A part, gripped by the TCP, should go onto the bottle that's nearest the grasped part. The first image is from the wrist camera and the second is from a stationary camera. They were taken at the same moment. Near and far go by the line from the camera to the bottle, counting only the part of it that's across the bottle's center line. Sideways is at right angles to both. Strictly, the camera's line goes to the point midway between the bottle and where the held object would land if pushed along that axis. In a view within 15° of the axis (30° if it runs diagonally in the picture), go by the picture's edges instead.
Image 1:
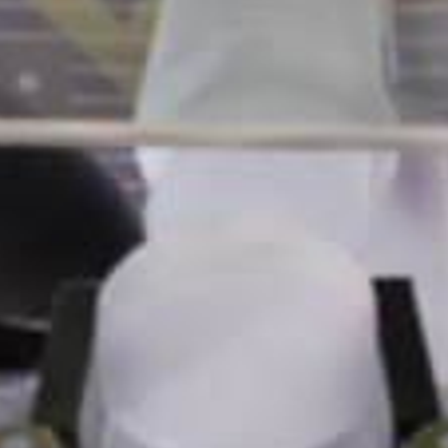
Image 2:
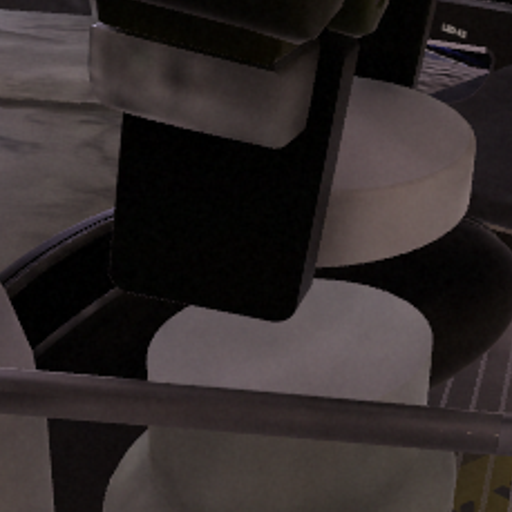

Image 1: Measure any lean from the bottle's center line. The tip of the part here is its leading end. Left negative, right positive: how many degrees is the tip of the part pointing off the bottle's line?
-5°

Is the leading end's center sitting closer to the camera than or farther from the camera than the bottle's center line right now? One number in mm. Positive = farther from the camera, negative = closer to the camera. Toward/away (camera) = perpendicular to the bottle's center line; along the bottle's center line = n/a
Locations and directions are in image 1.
0

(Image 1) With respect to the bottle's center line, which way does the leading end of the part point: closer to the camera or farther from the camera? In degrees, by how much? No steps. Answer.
Farther, 1°
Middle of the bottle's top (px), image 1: (257, 228)
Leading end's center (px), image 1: (236, 326)
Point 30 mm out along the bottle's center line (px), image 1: (246, 347)
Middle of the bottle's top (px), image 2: (299, 337)
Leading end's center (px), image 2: (312, 187)
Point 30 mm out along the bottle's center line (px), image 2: (311, 161)
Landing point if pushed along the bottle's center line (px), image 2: (302, 331)
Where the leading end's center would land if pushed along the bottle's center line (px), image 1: (246, 229)

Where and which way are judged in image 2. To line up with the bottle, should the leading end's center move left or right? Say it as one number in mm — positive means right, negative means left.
0
